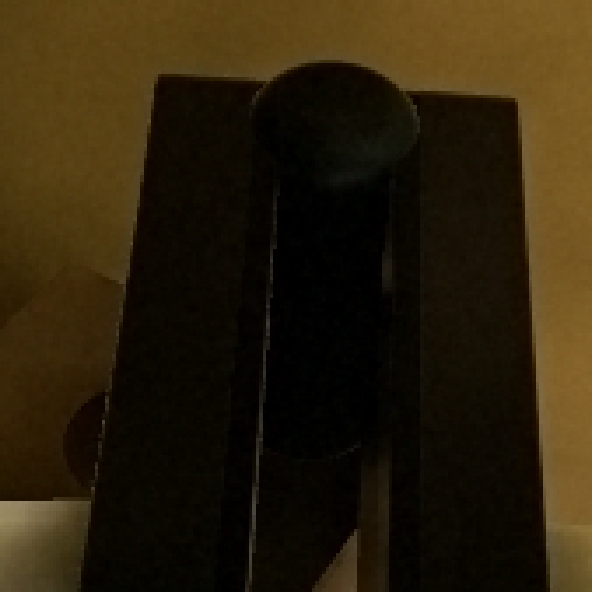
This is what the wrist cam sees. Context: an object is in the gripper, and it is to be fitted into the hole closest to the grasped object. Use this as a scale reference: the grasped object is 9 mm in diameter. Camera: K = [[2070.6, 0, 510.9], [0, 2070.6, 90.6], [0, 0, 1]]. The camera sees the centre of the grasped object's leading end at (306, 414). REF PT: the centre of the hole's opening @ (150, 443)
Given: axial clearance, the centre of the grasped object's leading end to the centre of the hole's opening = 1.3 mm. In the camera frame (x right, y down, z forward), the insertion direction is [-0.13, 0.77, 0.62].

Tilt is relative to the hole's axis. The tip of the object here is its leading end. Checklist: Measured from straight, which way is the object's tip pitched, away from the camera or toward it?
The tip is pitched 3° away from the camera.
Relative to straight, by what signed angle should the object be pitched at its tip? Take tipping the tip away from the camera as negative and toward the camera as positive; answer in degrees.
+3°
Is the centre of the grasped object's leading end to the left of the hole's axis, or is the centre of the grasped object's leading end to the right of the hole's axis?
right
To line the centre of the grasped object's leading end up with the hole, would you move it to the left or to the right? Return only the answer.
left
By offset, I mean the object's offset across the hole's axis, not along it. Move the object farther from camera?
No
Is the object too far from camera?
Yes
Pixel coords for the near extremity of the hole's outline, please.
(143, 510)
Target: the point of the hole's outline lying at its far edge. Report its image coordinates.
(156, 380)
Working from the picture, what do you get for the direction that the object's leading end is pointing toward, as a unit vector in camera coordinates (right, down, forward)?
[-0.13, 0.75, 0.65]
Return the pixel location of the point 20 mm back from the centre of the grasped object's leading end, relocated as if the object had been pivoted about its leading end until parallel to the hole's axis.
(330, 156)
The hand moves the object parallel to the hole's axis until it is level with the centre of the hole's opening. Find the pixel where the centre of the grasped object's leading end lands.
(305, 429)
